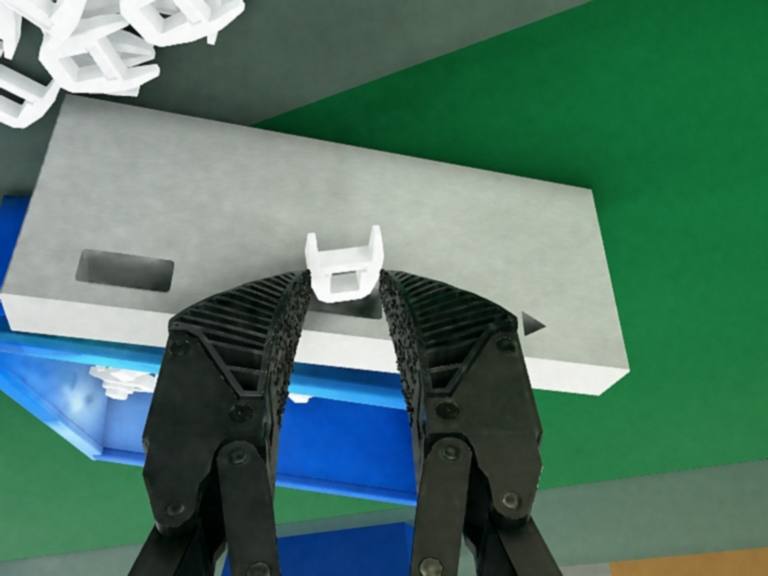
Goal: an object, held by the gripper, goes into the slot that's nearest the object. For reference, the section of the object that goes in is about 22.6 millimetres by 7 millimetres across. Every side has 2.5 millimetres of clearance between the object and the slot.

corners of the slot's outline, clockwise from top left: [300, 278], [382, 289], [382, 320], [298, 309]
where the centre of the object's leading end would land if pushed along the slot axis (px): [340, 299]

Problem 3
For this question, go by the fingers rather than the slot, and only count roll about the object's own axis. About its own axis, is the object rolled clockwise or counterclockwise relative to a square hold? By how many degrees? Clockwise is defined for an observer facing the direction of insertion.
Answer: counterclockwise, 10°
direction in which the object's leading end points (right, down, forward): [-0.07, 0.54, 0.84]
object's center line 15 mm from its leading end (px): [344, 266]

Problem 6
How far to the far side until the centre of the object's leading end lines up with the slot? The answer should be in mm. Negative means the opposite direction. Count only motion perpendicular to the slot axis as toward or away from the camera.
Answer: 0

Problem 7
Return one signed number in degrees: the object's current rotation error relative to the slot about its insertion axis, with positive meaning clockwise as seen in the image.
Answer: -11

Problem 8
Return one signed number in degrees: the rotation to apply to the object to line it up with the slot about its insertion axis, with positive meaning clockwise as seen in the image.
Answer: 11
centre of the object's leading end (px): [343, 292]
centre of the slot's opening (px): [341, 299]
